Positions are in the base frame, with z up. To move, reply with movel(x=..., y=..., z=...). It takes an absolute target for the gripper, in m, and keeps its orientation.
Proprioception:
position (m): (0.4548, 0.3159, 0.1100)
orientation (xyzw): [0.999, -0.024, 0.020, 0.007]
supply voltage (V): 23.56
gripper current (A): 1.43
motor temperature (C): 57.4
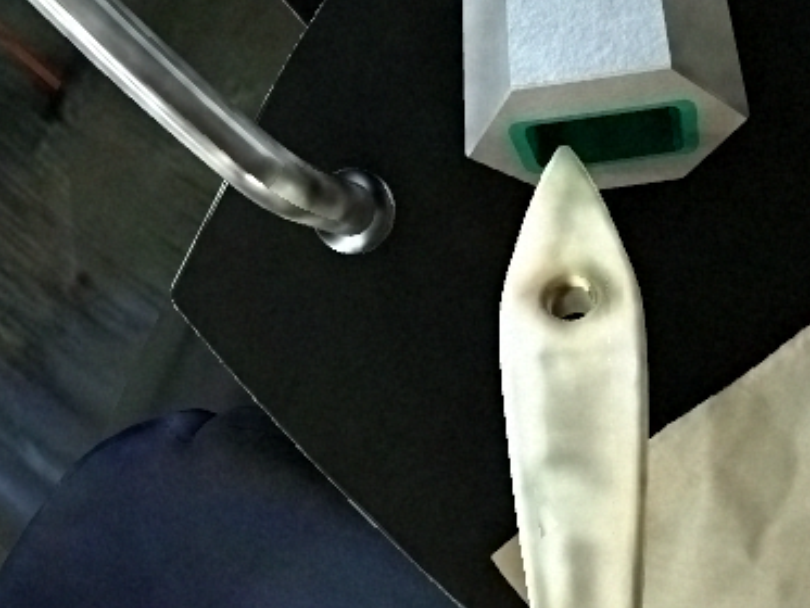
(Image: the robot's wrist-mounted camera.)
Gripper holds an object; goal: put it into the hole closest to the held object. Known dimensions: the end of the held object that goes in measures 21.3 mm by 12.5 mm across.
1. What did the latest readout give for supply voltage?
23.56 V
